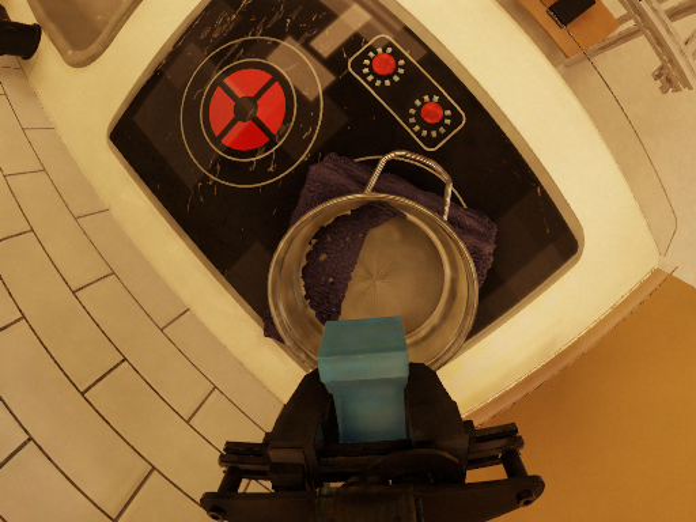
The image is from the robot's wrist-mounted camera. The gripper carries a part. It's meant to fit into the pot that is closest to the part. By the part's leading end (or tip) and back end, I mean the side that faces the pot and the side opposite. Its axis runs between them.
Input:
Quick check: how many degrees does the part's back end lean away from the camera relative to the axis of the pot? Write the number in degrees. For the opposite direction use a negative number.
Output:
-1

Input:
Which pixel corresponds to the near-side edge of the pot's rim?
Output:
(384, 197)

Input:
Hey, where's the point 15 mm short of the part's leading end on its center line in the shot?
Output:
(369, 405)

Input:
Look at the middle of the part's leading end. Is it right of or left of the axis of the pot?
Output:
right

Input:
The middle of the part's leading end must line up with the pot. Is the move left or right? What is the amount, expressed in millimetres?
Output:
4.6 mm left

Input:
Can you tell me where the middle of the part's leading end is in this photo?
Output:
(369, 383)

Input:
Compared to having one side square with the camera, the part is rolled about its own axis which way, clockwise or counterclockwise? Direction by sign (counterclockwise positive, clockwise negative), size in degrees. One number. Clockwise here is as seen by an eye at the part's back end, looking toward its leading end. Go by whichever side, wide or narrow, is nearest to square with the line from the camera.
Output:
+4

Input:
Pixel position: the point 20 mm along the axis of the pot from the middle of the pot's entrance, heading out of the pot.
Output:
(367, 322)

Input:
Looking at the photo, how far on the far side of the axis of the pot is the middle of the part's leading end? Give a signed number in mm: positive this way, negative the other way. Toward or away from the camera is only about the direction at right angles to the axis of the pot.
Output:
+26.3

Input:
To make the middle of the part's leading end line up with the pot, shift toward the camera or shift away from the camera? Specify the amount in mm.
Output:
26.3 mm toward

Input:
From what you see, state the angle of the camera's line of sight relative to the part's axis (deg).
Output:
36

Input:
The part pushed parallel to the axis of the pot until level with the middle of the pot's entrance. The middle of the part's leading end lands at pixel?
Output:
(373, 353)

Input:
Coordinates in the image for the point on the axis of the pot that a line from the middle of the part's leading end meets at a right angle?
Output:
(366, 327)

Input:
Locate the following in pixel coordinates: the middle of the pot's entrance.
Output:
(370, 302)

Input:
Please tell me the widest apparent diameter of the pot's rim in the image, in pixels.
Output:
204

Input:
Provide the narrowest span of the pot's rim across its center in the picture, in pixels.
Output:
187

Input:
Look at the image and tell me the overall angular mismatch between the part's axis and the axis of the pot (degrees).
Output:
5
